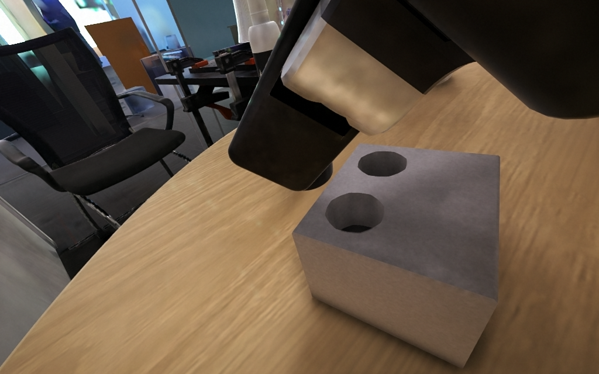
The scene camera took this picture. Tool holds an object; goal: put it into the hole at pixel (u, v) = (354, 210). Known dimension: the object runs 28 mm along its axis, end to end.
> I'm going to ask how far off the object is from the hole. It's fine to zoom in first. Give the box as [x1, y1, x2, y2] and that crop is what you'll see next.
[200, 90, 450, 340]
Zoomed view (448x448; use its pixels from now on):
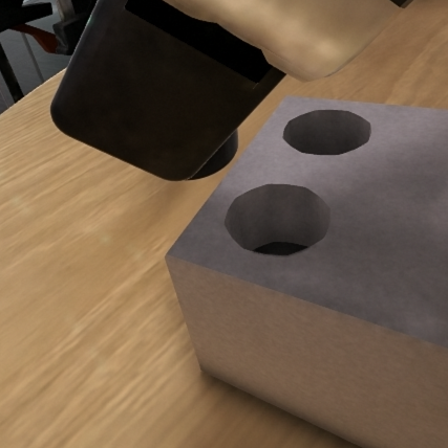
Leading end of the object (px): (193, 148)
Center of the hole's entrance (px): (276, 216)
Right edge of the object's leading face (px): (238, 140)
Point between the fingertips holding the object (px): (133, 95)
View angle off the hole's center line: 47°
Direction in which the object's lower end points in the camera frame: [0.21, 0.70, 0.68]
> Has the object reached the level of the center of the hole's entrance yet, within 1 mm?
No
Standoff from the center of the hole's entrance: 15 mm
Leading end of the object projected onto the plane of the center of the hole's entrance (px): (206, 209)
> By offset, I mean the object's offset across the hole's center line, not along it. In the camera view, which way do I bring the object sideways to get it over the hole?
To the right
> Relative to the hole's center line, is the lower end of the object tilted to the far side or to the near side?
Far side
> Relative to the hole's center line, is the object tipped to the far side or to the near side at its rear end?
Near side
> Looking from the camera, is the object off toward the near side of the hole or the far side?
Far side
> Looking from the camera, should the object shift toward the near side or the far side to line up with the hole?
Near side
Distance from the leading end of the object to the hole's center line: 14 mm
